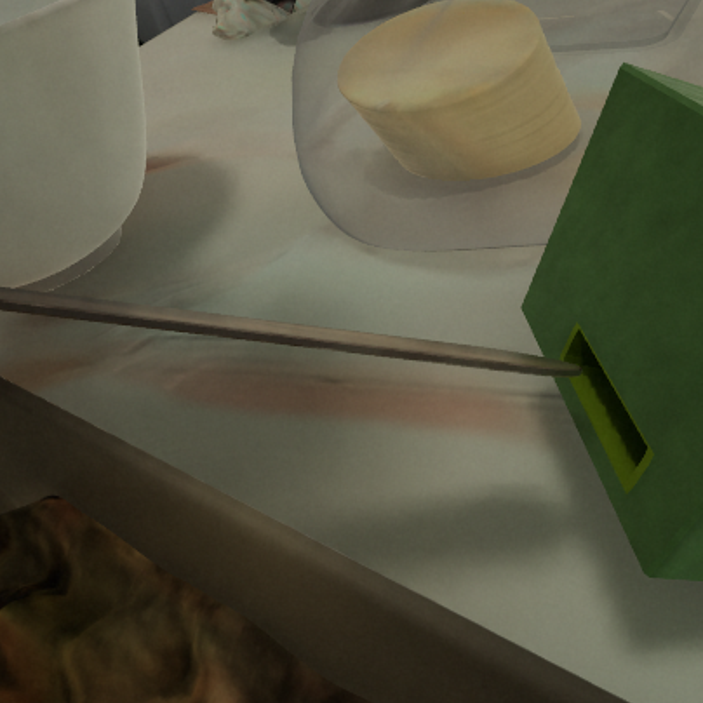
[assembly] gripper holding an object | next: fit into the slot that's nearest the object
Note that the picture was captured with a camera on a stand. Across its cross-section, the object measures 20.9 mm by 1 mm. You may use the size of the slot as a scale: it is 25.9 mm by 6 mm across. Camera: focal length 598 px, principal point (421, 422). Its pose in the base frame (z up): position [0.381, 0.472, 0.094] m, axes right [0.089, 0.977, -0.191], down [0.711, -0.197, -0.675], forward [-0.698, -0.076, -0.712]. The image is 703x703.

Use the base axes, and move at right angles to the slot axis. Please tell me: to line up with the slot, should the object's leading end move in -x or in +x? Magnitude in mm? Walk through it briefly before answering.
Move down in the image ≈ 3.5 mm, along [0.61, -0.35, -0.71]
Move away from the camera ≈ 1.3 mm, along [-0.79, -0.27, -0.55]
x: 3.5 × 0.61 + 1.3 × -0.79 = 1.1 mm
Final answer: +x, 1.1 mm

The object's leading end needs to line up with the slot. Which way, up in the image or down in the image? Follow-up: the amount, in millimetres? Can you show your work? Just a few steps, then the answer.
Leading end at (572, 367), slot at (599, 398)
Gap along the axis ≈ 5.4 mm
Pushed straight in, it lands at (609, 373)
Its miss has a component of 26.7 px up in the image
Scale that way ≈ 7.65 px/mm
Offset = 26.7 / 7.65 = 3.5 mm
Final answer: down, 3.5 mm

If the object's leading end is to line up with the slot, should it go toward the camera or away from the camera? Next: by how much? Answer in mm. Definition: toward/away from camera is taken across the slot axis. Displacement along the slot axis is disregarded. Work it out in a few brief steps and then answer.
Leading end at (572, 367), slot at (599, 398)
Gap along the axis ≈ 5.4 mm
Pushed straight in, it lands at (609, 373)
Its miss has a component of 5.3 px toward the camera
Scale that way ≈ 4.04 px/mm
Offset = 5.3 / 4.04 = 1.3 mm
Final answer: away, 1.3 mm

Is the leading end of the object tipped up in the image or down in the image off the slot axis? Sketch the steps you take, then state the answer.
Leading end at (572, 367)
50 mm back along its center line: (152, 315)
If it were straight, that would be at (153, 299)
The difference has a component of 16.2 px down in the image
At about 9.38 px/mm, that's 16.2 / 9.38 = 1.7 mm
Its rear end leans asin(1.7 / 50) = 2° that way, so its leading end points up in the image
Final answer: up

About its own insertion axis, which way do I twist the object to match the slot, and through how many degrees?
Clockwise, through 28 degrees.

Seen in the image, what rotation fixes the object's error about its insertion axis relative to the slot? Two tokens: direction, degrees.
clockwise 28

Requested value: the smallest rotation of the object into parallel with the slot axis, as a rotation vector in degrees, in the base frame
[-2, 0, -1]

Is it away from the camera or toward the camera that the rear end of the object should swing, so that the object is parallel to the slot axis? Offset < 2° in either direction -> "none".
none

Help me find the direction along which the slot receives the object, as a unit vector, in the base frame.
[0.00, 0.90, -0.44]
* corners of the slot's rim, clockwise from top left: (578, 327), (648, 449), (624, 485), (562, 361)
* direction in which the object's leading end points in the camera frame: [0.97, 0.09, 0.24]
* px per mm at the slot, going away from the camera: 4.0
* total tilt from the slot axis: 2°
